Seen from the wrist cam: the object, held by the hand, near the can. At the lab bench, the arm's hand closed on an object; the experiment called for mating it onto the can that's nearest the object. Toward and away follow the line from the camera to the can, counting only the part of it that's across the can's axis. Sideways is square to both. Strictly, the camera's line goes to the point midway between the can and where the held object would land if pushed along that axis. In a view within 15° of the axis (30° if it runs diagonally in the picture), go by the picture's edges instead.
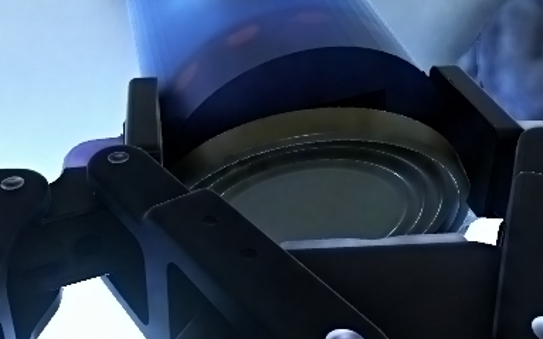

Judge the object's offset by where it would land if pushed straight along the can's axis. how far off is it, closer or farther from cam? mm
farther, 3.6 mm

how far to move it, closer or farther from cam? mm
closer, 3.6 mm

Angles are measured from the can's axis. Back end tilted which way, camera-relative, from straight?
Away from the camera.

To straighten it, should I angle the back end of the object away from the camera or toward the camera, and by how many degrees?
Toward the camera, 6 degrees

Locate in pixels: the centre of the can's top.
(307, 170)

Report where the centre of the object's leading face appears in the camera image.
(304, 208)

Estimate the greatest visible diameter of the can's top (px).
296 px

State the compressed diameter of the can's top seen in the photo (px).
196 px

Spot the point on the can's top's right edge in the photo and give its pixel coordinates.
(447, 113)

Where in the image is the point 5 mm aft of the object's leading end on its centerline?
(308, 226)

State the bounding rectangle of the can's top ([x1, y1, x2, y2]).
[160, 47, 448, 263]

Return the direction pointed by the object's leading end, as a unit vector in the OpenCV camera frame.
[-0.07, -0.73, 0.68]

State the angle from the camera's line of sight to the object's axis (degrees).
59°

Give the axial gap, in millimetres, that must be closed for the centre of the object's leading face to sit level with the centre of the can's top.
7.8 mm

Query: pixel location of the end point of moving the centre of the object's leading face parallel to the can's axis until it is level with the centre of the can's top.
(295, 185)
